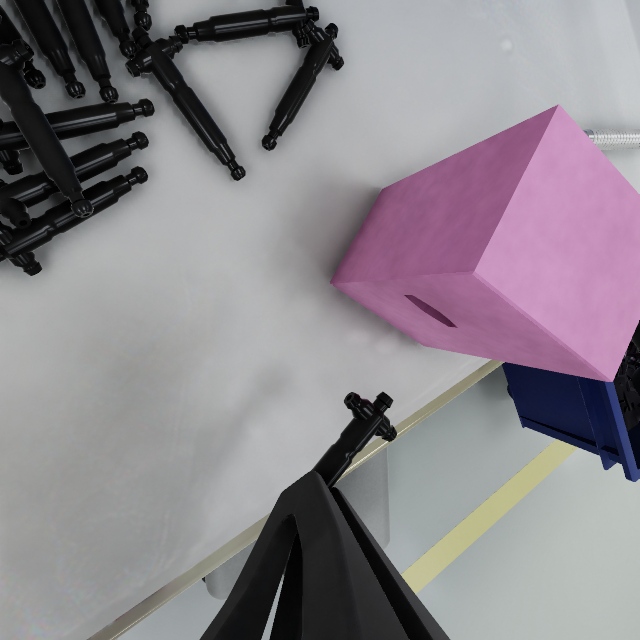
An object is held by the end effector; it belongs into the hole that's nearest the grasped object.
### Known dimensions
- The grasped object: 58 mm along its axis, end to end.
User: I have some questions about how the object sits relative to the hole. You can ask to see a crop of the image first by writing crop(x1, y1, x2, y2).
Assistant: crop(300, 240, 600, 540)
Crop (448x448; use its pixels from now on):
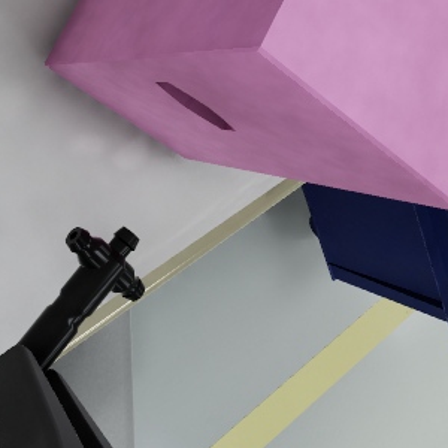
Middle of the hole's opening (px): (195, 106)
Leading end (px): (131, 232)
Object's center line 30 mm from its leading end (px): (42, 343)
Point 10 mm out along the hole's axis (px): (176, 144)
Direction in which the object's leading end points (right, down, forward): [0.65, -0.75, 0.14]
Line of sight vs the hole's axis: 74 deg
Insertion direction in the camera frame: [0.48, -0.87, 0.13]
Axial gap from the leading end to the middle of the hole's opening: 32.7 mm
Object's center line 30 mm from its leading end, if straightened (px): (65, 359)
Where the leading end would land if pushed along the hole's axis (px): (198, 102)
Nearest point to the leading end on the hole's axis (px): (130, 233)
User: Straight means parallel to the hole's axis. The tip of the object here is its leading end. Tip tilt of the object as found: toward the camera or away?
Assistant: As found, the tip is tilted 3° away from the camera.
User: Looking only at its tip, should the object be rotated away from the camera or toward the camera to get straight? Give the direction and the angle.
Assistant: Toward the camera, 3°
